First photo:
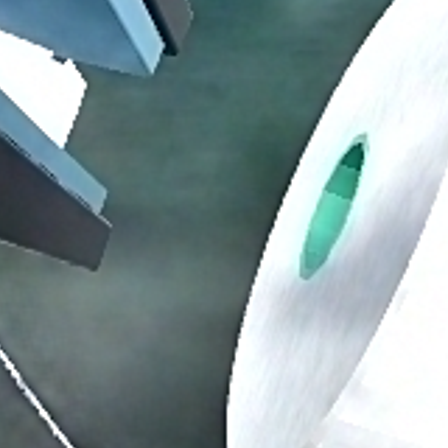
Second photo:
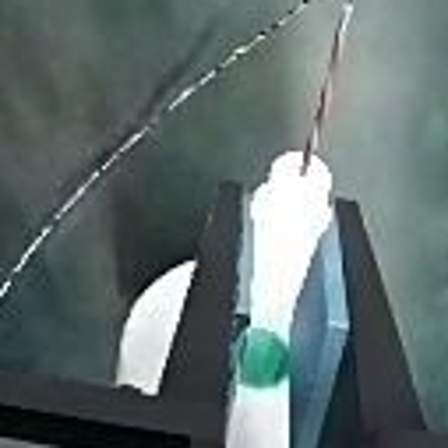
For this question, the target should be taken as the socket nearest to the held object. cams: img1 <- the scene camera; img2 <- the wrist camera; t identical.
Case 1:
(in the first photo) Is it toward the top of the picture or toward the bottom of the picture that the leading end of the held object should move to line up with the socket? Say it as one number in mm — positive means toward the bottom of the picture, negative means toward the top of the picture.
-2.6
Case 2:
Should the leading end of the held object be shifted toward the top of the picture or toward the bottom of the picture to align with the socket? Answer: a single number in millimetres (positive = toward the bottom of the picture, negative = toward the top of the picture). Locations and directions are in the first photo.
-2.6
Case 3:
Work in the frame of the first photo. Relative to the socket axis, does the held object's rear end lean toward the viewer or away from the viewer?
toward
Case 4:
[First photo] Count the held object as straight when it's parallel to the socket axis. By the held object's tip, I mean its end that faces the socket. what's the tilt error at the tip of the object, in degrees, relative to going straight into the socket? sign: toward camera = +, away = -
-9.4°
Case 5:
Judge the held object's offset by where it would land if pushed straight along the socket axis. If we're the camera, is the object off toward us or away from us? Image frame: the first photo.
toward us
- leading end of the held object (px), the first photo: x=67, y=128
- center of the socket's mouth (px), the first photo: x=332, y=205
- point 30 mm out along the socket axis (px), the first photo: x=51, y=91
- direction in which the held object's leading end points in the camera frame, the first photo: [0.81, 0.31, 0.51]
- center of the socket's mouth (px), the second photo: x=258, y=358
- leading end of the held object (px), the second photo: x=269, y=282
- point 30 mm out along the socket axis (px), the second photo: x=288, y=270
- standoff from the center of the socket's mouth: 26.9 mm
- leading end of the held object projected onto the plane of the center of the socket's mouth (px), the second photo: x=243, y=360
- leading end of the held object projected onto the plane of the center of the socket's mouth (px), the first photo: x=326, y=231
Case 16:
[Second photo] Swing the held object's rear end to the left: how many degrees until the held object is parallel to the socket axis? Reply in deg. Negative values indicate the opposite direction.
-0.4
